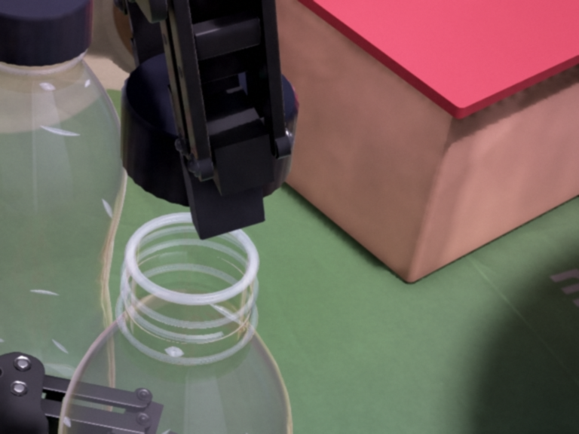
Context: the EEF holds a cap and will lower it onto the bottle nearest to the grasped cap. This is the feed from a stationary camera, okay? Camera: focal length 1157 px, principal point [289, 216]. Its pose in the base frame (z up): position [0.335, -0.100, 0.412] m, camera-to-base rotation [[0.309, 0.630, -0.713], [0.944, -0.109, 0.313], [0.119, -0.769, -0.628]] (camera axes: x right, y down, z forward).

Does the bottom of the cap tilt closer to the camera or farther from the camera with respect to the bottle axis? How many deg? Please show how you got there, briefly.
If it were straight, the cap would be seen about 54° from end-on
It's seen about 54° from end-on
Its rear end leans 54 - 54 = 0°
So: 0°
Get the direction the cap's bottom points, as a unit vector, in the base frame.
[0.01, 0.02, -1.00]
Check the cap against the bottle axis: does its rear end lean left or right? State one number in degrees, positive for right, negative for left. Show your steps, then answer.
Bottom at [206, 155]
10 mm back along its center line: [209, 120]
If it were straight, that would be at [210, 120]
The difference has a component of 0.9 px left
At about 4.36 px/mm, that's 0.9 / 4.36 = 0.2 mm
Its rear end leans asin(0.2 / 10) = 1° that way, so its bottom points right
So: -1
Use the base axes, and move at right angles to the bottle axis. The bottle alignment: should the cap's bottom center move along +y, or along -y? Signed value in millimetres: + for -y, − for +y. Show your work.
Move right ≈ -1.3 mm, along [0.31, 0.95, 0.00]
Move farther from the camera ≈ -2.3 mm, along [-0.95, 0.31, 0.00]
y: -1.3 × 0.95 + -2.3 × 0.31 = -1.9 mm
So: 1.9
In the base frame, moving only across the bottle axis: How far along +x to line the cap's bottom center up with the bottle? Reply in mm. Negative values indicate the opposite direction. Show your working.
Move right ≈ -1.3 mm, along [0.31, 0.95, 0.00]
Move farther from the camera ≈ -2.3 mm, along [-0.95, 0.31, 0.00]
x: -1.3 × 0.31 + -2.3 × -0.95 = 1.8 mm
So: 1.8
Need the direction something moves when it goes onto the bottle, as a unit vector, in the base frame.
[0.00, 0.00, -1.00]
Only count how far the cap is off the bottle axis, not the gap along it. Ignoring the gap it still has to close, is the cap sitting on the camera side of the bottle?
No
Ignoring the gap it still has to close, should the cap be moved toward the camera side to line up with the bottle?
Yes
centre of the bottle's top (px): [192, 253]
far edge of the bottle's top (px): [196, 210]
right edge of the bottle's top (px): [259, 259]
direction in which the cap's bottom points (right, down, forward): [-0.10, 0.77, 0.63]
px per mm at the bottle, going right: 4.0
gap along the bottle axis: 28.9 mm
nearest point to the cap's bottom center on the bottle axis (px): [200, 160]
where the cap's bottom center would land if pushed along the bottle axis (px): [198, 247]
